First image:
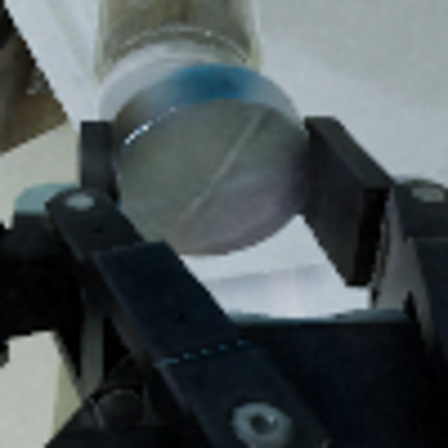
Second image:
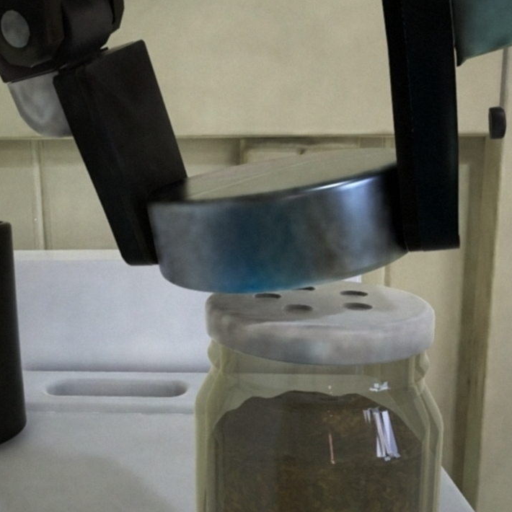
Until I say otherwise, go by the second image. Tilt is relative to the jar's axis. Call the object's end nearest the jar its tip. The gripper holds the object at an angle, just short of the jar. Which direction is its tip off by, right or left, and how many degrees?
Right, 8.2 degrees
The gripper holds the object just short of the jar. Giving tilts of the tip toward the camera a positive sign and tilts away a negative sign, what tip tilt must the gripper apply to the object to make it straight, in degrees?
+8.0°
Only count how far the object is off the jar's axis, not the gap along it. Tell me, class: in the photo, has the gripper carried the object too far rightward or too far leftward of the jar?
It has carried it too far leftward.
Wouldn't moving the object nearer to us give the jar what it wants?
Yes
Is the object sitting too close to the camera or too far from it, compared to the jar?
Too far
